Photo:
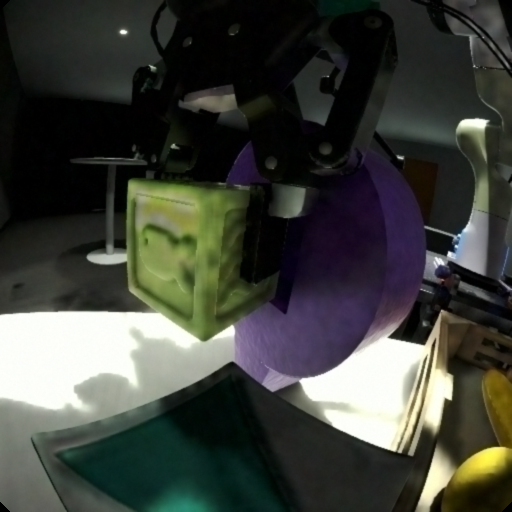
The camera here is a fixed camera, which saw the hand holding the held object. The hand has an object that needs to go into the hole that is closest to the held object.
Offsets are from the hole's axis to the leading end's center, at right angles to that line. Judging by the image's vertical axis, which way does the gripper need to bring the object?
Down
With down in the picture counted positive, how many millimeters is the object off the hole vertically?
-7.6 mm
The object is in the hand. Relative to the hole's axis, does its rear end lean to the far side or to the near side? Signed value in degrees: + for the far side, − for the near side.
-24
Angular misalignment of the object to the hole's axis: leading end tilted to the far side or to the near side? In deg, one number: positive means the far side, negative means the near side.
24
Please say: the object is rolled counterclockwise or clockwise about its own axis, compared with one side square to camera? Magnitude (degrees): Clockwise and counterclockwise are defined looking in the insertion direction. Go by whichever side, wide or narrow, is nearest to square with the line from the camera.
22° clockwise
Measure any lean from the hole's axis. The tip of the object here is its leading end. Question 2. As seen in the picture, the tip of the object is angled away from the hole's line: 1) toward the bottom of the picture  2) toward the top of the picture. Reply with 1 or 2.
2
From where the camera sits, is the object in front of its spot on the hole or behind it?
behind
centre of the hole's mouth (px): [265, 249]
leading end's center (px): [240, 236]
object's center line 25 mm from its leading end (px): [208, 242]
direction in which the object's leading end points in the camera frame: [0.54, -0.18, 0.82]
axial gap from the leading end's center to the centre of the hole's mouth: 14.8 mm
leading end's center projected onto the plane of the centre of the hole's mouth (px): [263, 236]
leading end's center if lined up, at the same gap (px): [242, 250]
